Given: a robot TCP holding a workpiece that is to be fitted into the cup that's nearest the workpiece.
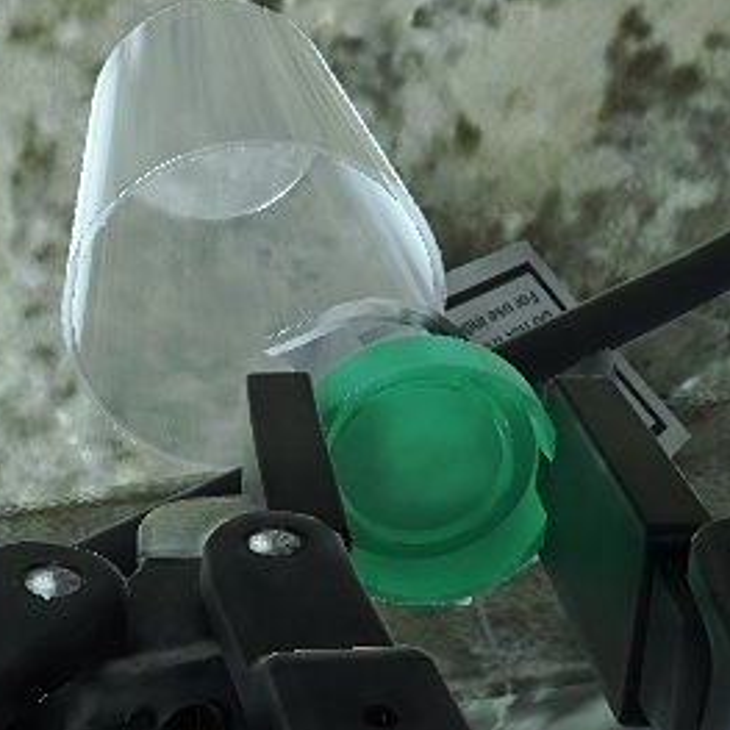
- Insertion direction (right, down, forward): [-0.03, -0.49, 0.87]
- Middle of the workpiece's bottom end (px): (415, 451)
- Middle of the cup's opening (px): (254, 316)

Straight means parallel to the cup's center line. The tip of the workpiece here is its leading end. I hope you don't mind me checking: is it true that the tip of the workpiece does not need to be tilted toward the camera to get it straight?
No
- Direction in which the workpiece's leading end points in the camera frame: [0.02, -0.37, 0.93]

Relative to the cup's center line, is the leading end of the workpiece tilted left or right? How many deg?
0°

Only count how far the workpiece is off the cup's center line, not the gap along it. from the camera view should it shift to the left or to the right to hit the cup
to the left

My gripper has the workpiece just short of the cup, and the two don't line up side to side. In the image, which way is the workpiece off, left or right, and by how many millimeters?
Right, 15.0 mm
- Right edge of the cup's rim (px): (433, 267)
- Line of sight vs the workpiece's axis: 28°
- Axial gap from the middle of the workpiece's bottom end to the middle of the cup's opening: 35.6 mm
